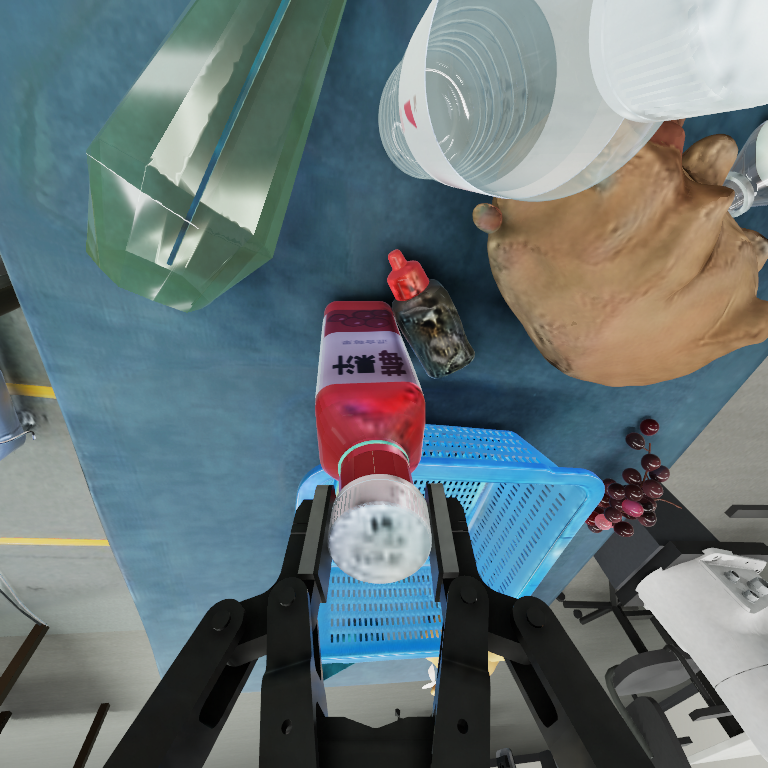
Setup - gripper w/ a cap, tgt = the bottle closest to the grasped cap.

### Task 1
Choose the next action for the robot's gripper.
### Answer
Swing the cap's rear end 5 deg right and 14 deg farther from the camera, pivoting on its leading end. Shift the cap 2.2 mm farther from the camera. Then slide it straight on.
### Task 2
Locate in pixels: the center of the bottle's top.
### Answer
(377, 499)
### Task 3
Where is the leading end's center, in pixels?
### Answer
(380, 514)
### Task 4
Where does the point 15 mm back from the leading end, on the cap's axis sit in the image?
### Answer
(379, 542)
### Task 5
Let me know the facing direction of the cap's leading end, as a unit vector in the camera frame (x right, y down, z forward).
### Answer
[0.00, -0.34, 0.94]
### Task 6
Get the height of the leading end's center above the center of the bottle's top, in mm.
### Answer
9.5 mm
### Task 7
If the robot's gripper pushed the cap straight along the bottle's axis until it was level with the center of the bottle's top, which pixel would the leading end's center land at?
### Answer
(377, 496)
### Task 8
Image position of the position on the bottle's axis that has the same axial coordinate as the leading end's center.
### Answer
(379, 518)
